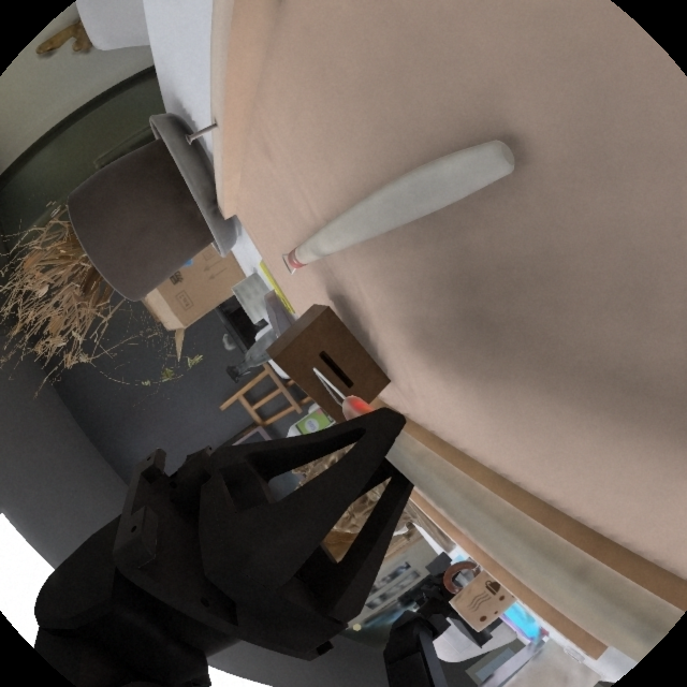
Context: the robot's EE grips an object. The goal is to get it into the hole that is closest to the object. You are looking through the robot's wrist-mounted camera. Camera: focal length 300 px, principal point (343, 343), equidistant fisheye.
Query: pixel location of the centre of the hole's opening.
(337, 370)
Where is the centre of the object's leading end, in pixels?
(324, 384)
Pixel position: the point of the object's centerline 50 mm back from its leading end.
(354, 410)
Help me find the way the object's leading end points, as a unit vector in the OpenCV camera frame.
[-0.37, -0.16, 0.91]
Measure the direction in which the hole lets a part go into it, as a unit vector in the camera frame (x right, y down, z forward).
[-0.38, -0.16, 0.91]
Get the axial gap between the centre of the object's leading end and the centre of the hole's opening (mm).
1 mm
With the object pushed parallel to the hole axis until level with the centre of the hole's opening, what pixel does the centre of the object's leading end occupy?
(324, 384)
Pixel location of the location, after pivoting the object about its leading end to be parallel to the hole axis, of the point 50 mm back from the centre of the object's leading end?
(355, 410)
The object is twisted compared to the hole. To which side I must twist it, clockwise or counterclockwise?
Counterclockwise
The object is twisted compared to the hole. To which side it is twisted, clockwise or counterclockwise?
Clockwise
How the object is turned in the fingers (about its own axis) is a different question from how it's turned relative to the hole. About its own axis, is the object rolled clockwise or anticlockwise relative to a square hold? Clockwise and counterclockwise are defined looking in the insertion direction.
anticlockwise
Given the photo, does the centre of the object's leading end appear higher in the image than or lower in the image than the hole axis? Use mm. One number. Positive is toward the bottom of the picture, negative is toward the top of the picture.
9
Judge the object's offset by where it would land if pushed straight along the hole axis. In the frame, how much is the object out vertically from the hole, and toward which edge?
9 mm, toward the bottom edge
